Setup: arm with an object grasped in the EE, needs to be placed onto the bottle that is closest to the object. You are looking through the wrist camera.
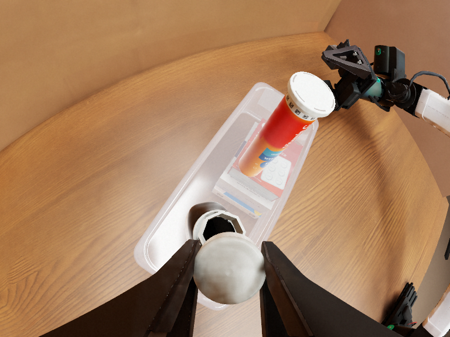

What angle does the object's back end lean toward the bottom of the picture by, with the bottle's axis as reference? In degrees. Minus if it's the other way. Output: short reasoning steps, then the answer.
Leading end at [229, 263]
10 mm back along its center line: [229, 268]
If it were straight, that would be at [234, 265]
The difference has a component of 3.3 px toward the bottom of the picture
At about 2.34 px/mm, that's 3.3 / 2.34 = 1.4 mm
Its back end leans asin(1.4 / 10) = 8° that way, so its leading end points toward the top of the picture
Answer: 8

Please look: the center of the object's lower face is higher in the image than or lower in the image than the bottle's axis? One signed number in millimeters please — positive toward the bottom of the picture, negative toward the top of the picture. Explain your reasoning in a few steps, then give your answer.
Leading end at [229, 263], bottle at [223, 233]
Gap along the axis ≈ 13.1 mm
Pushed straight on, it lands at [223, 261]
Its miss has a component of 28.0 px toward the bottom of the picture
Scale that way ≈ 1.89 px/mm
Offset = 28.0 / 1.89 = 14.8 mm
Answer: 14.8

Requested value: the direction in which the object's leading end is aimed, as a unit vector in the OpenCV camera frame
[0.02, 0.21, 0.98]

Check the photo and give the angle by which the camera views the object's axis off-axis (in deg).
13

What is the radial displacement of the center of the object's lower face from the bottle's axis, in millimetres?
14.8
